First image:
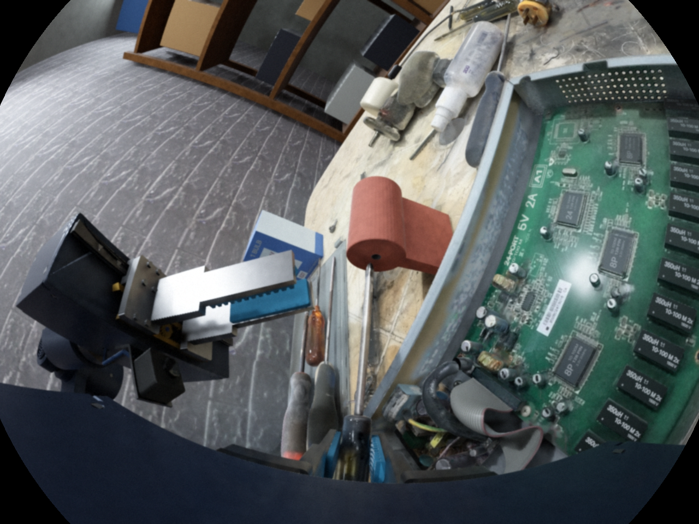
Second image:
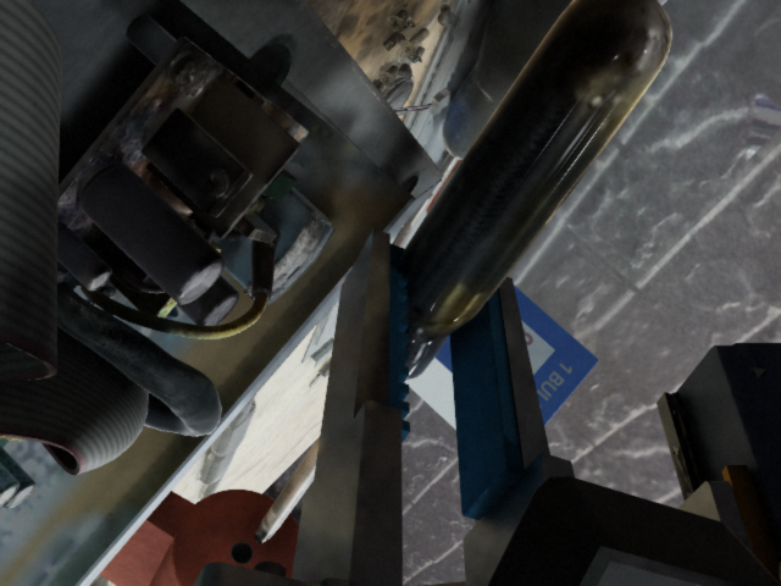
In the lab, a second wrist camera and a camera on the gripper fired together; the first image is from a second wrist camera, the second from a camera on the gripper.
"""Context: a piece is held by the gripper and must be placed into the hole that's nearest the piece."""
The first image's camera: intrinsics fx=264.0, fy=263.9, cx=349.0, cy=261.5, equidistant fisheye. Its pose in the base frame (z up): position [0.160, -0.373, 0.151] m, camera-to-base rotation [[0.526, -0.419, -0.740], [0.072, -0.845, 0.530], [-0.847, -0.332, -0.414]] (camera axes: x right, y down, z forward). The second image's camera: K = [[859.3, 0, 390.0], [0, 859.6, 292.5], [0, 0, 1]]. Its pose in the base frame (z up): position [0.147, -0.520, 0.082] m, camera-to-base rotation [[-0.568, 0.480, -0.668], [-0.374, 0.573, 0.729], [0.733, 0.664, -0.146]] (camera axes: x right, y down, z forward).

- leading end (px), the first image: (370, 262)
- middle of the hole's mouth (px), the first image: (376, 256)
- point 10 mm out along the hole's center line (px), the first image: (375, 269)
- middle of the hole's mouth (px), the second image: (241, 553)
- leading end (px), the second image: (258, 541)
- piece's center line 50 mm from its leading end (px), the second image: (315, 460)
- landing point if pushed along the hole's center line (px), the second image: (255, 545)
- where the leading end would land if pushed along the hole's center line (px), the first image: (370, 259)

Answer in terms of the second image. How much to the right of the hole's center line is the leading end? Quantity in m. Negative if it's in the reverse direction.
0.0039

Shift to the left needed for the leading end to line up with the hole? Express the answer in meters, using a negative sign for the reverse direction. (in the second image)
0.0039

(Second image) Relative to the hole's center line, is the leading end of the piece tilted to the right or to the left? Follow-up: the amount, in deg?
left, 2 degrees

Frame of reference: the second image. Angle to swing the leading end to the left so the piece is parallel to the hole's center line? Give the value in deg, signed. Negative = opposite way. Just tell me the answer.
-2

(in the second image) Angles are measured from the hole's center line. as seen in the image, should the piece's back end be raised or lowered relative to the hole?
it should be lowered.

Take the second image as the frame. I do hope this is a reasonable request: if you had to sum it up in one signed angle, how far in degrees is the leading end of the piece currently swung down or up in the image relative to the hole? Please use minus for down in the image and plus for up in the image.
-4°

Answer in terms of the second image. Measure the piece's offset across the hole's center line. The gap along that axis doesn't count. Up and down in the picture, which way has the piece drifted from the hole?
Up

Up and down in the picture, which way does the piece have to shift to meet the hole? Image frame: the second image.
Down

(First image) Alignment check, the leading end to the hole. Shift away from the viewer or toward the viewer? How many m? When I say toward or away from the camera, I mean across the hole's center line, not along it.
toward, 0.0031 m
